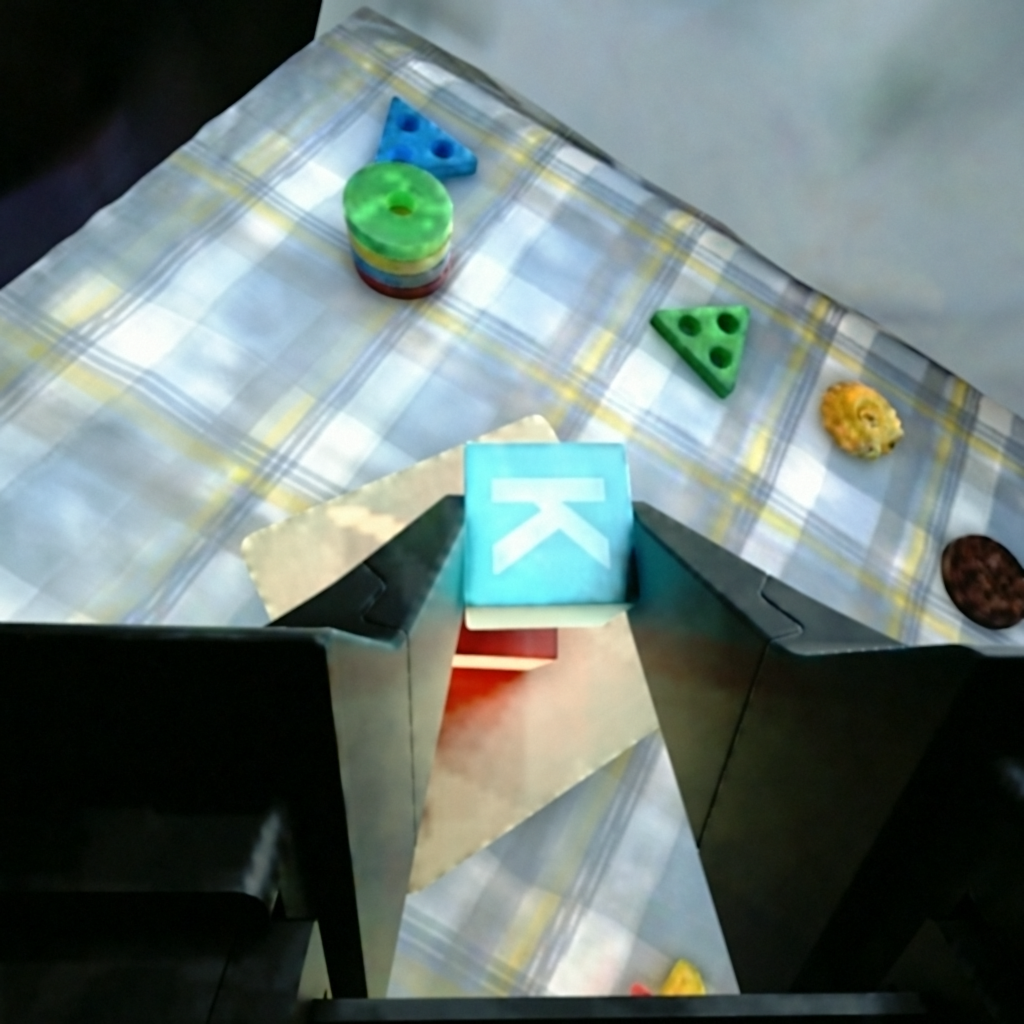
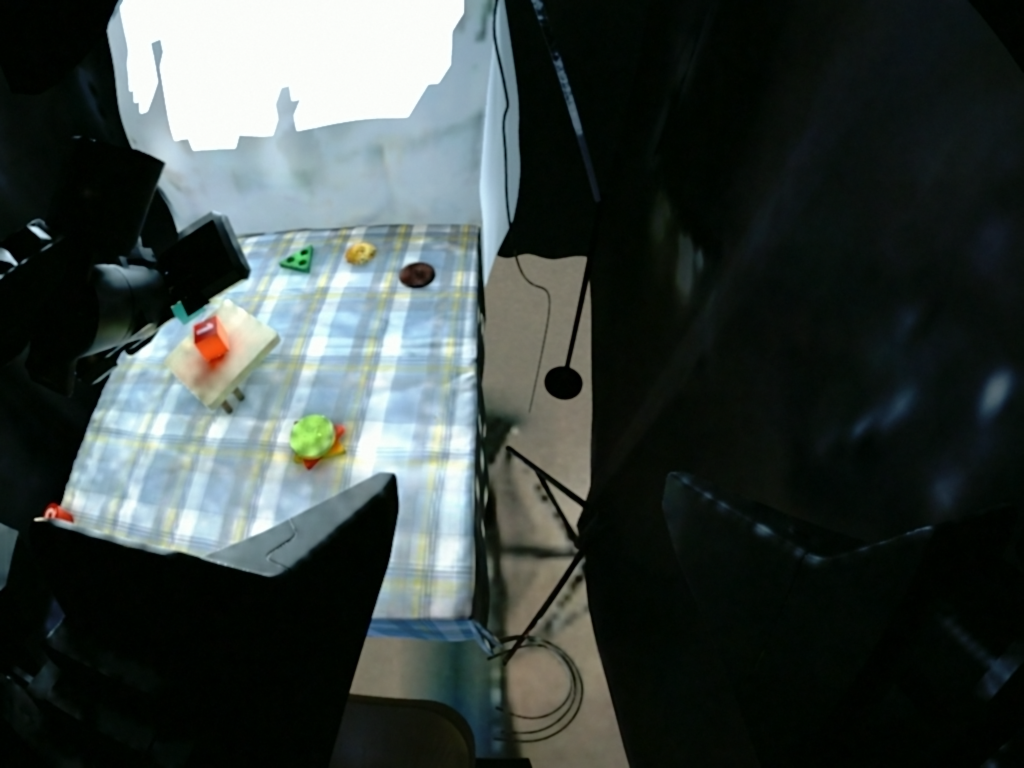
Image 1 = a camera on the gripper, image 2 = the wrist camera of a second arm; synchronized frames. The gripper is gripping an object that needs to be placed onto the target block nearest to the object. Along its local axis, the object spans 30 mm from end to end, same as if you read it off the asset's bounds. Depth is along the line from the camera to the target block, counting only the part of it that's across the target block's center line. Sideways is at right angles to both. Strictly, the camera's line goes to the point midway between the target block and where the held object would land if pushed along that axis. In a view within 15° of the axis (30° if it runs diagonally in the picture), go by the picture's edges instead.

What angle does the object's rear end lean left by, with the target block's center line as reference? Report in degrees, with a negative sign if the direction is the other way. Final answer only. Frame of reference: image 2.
+9
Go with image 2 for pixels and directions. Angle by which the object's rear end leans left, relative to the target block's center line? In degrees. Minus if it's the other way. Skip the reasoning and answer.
+9
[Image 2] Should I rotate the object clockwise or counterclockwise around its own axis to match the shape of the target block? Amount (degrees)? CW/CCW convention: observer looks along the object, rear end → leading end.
clockwise, 3 degrees
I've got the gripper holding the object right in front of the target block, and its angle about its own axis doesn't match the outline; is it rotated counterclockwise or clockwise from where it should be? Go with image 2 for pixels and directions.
It's rotated 3° counterclockwise from where it should be.
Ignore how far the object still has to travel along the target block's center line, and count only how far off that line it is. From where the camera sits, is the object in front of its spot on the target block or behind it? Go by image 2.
behind
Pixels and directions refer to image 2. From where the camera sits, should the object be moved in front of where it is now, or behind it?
in front
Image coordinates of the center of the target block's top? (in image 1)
(503, 599)
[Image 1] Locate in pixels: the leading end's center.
(533, 560)
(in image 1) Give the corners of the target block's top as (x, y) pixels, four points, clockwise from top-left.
(449, 539), (559, 548), (559, 660), (442, 655)
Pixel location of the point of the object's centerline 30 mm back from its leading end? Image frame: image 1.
(549, 520)
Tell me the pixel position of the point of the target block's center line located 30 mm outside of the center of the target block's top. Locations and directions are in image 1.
(532, 572)
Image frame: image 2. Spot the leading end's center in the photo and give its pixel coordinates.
(194, 308)
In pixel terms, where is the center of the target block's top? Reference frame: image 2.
(204, 329)
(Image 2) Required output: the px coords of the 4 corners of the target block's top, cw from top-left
(192, 325), (216, 314), (217, 333), (193, 344)
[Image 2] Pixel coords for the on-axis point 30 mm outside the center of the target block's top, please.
(192, 309)
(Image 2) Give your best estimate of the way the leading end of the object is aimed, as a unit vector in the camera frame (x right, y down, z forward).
[0.09, 0.48, 0.87]
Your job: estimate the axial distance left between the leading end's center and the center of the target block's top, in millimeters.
27.2 mm
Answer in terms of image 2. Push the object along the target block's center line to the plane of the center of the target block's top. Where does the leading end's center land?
(205, 326)
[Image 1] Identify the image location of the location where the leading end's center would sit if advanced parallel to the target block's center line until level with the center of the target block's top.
(507, 586)
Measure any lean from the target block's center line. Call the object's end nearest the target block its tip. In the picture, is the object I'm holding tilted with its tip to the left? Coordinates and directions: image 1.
No
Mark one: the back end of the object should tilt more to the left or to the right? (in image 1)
right
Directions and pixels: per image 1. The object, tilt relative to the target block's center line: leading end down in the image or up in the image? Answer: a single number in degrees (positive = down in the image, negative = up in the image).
-1
